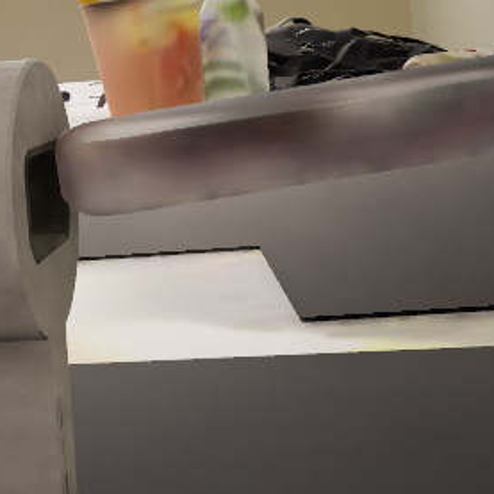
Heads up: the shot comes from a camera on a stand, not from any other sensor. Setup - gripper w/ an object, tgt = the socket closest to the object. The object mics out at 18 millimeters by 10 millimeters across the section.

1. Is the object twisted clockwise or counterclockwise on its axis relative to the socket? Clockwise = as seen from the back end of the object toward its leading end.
counterclockwise

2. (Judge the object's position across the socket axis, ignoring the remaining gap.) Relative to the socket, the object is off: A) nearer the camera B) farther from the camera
B

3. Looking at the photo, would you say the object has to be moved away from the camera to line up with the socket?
No

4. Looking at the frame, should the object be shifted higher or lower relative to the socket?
Lower

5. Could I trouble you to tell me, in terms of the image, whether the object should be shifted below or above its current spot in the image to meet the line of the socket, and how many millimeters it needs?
Below, 3.3 mm

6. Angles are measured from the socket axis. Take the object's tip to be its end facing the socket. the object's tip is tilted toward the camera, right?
yes

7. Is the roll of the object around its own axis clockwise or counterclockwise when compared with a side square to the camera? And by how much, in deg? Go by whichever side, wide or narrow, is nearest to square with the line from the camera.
counterclockwise, 14 degrees

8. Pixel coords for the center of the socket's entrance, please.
(49, 197)

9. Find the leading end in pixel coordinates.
(58, 172)

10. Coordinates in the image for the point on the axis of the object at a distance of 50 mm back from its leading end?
(424, 112)

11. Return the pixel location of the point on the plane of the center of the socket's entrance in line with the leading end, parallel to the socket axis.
(50, 172)
